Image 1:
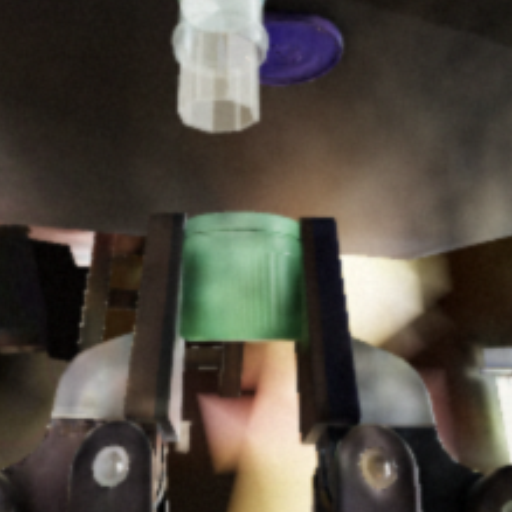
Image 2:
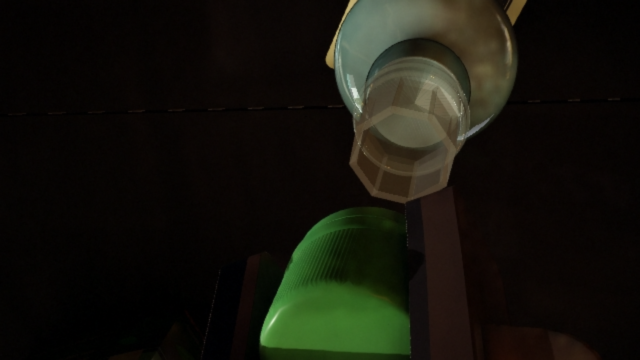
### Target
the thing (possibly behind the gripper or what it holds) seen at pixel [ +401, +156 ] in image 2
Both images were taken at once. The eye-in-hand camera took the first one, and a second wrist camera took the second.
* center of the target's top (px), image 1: (219, 115)
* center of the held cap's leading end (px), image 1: (241, 226)
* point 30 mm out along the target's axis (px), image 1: (216, 235)
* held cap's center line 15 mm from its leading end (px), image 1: (240, 299)
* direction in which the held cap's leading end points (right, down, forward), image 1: [0.01, -0.92, 0.39]
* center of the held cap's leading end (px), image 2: (371, 276)
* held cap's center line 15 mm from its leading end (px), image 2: (358, 332)
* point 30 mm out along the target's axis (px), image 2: (383, 231)
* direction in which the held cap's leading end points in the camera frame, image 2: [0.19, -0.40, 0.90]
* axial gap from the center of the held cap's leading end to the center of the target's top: 30 mm
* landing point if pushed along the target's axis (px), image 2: (391, 196)
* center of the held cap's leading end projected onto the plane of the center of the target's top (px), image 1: (241, 103)

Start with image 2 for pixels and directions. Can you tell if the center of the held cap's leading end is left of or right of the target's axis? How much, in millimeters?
0 mm

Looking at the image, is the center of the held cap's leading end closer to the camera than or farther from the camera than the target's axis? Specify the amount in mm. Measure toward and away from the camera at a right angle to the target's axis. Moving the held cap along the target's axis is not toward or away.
9 mm farther

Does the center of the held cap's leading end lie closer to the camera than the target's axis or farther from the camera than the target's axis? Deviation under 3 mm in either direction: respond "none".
farther
